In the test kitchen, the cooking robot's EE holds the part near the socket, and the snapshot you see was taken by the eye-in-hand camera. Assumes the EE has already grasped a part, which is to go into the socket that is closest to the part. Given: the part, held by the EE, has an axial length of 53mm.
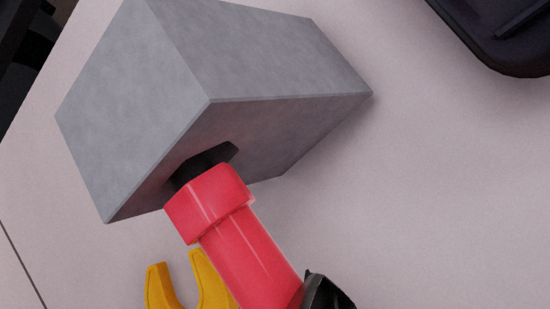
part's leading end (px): [197, 185]

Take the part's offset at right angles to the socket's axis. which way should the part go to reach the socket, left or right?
right

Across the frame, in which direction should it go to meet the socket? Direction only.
right
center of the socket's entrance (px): [201, 167]

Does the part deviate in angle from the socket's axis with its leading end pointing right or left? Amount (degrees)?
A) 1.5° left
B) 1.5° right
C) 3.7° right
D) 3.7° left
D

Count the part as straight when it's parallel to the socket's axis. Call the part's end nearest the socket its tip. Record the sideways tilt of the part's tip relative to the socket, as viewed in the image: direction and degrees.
Left, 3.7°
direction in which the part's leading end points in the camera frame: [-0.57, -0.76, 0.32]
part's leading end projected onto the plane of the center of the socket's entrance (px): [191, 174]

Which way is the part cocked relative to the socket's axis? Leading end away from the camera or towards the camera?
towards
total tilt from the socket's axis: 6.7°
